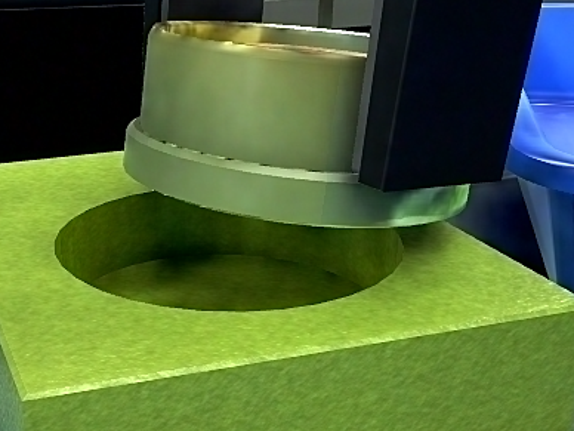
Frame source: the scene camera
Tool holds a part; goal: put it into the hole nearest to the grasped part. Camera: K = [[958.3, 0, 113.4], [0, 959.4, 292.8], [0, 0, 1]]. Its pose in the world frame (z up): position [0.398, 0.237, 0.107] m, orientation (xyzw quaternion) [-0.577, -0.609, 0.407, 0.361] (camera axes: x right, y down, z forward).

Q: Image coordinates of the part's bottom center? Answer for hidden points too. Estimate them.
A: (289, 183)
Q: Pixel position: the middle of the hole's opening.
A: (225, 238)
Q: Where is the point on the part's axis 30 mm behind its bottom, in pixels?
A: (309, 43)
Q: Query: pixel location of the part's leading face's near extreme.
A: (295, 228)
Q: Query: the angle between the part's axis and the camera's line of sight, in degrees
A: 77 degrees
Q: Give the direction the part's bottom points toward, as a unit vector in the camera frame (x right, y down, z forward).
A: [-0.08, 0.94, 0.34]
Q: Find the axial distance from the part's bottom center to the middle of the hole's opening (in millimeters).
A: 10 mm
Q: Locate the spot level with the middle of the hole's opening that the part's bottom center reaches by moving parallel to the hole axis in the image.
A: (287, 224)
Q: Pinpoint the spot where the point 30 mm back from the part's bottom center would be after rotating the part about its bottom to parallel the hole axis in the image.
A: (296, 44)
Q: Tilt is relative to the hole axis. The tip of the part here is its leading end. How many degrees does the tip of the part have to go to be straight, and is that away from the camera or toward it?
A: 5°, away from the camera
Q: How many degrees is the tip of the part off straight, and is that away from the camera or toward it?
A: 5°, toward the camera
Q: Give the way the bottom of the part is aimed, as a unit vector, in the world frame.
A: [0.08, -0.10, -0.99]
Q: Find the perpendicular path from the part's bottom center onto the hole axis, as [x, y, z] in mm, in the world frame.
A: [8.7, -14.2, 0.0]
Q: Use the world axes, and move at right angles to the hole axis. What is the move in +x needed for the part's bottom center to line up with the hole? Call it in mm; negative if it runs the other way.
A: 9
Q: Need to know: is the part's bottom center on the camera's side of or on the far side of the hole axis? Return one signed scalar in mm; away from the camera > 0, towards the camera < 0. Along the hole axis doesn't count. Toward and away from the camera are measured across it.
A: 10
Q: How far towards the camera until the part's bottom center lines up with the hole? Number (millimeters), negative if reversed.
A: 10
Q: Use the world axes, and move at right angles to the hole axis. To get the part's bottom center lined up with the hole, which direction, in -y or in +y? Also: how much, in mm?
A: -y, 14 mm
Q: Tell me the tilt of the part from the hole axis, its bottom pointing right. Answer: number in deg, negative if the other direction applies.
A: -5
